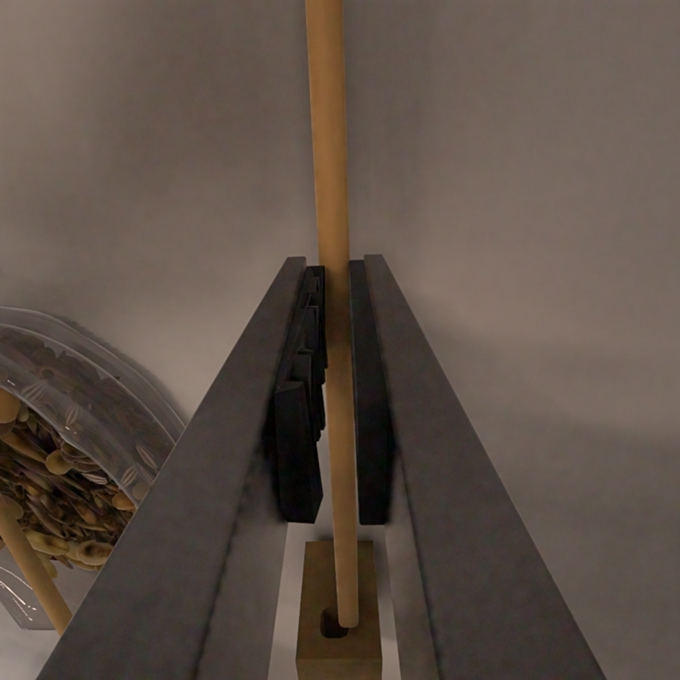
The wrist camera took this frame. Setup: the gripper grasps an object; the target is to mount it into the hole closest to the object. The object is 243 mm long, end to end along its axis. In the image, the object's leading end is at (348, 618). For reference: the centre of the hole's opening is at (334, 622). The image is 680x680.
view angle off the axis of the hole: 28 degrees
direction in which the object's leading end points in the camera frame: [0.03, 0.88, 0.47]
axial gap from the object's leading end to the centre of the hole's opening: 2 mm
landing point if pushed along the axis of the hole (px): (348, 621)
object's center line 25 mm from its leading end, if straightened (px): (347, 574)

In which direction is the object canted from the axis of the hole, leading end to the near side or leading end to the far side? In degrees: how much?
1 degree to the far side

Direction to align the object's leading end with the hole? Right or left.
left

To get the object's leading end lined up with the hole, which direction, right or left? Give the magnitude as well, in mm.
5 mm left
